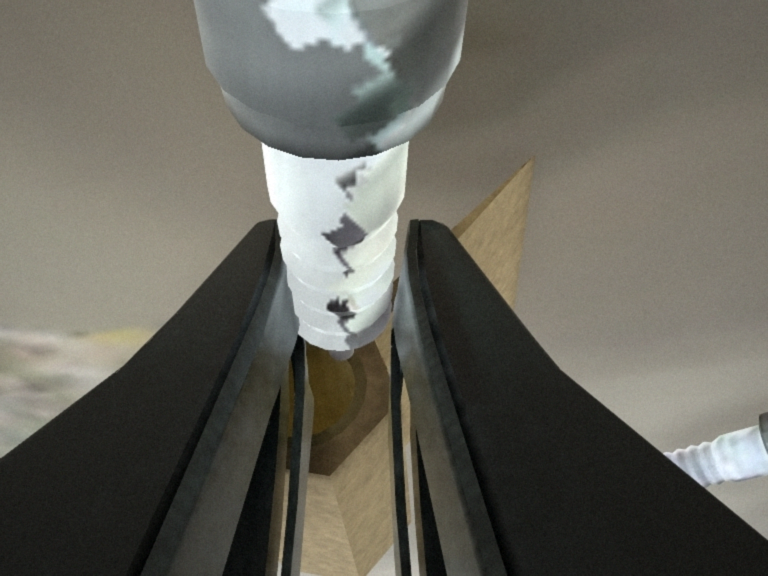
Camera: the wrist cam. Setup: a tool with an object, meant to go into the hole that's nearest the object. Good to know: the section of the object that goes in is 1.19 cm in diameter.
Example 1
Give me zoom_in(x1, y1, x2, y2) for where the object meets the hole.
zoom_in(120, 20, 570, 470)
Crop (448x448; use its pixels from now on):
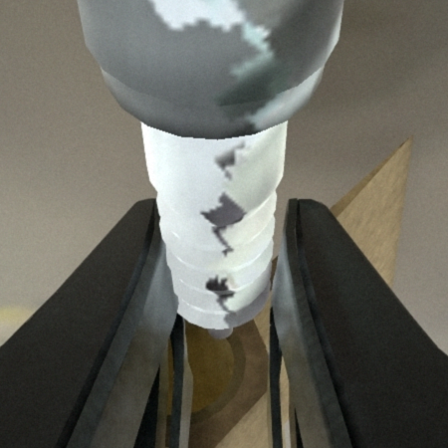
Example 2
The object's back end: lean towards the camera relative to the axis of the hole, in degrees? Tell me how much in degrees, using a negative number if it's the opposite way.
+2
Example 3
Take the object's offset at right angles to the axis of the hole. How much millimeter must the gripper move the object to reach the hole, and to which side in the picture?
5.9 mm to the left
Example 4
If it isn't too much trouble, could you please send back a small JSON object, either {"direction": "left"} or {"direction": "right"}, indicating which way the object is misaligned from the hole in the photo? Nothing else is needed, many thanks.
{"direction": "right"}
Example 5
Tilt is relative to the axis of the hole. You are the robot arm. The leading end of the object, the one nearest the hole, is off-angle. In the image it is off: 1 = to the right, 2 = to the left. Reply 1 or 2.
2
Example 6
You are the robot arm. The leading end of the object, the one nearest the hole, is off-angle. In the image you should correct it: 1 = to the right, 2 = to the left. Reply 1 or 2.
1
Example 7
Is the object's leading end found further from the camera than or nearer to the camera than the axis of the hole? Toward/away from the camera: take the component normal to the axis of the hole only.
nearer
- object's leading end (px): (220, 327)
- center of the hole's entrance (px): (179, 365)
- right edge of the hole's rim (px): (232, 351)
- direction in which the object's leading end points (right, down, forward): [-0.03, 0.57, 0.82]
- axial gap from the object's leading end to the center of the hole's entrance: 10.9 mm
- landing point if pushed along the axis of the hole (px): (228, 372)
